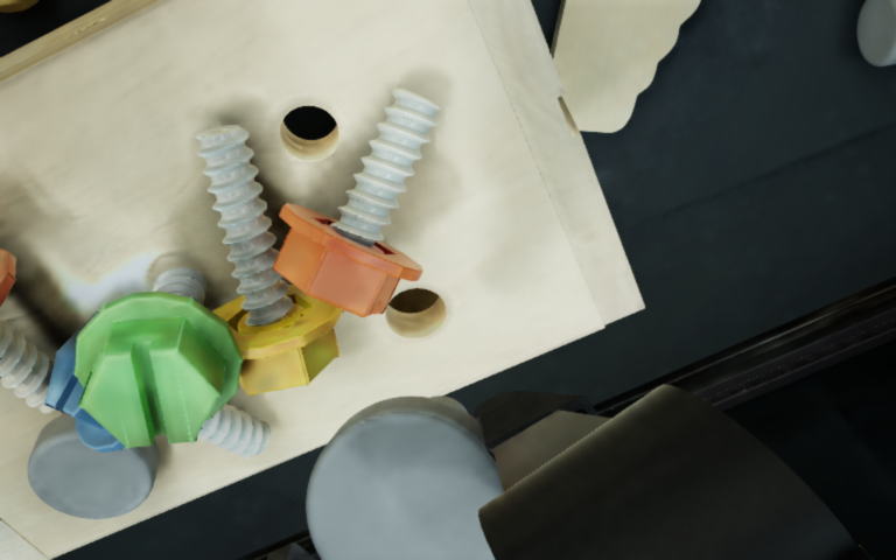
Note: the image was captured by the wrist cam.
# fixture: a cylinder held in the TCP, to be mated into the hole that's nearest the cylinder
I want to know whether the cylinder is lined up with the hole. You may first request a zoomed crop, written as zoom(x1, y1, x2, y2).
zoom(210, 120, 650, 560)
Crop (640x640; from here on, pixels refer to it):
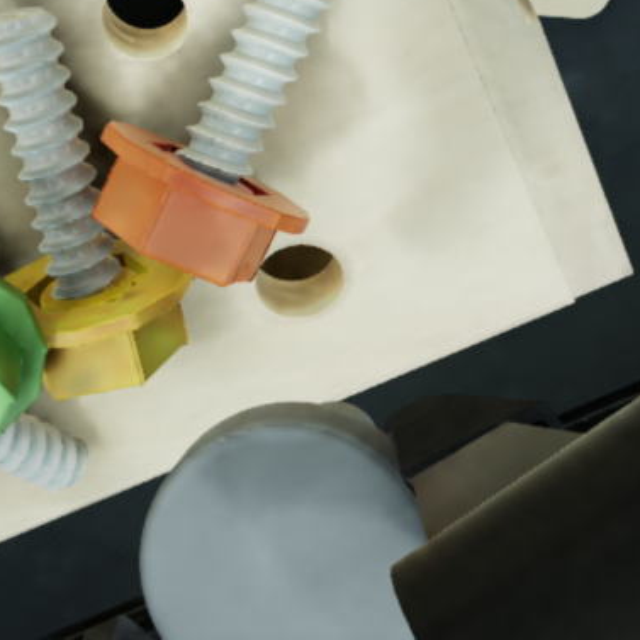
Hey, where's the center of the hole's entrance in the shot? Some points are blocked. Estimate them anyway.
(299, 282)
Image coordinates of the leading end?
(335, 446)
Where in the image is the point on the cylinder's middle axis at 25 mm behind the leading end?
(316, 492)
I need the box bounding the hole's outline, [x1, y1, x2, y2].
[255, 245, 344, 317]
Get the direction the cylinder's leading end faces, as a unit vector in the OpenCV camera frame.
[0.09, -0.07, 0.99]
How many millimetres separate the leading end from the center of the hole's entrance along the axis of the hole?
42.1 mm
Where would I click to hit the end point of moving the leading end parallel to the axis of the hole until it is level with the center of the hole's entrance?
(308, 284)
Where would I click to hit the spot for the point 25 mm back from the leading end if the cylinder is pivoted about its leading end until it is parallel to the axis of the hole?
(356, 575)
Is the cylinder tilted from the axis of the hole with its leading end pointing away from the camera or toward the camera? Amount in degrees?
31 deg away
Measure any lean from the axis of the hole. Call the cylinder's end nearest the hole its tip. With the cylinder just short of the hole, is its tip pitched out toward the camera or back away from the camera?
Back away from the camera
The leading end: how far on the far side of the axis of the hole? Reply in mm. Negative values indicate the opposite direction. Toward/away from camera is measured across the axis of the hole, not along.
0.8
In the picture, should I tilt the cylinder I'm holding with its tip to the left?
Yes
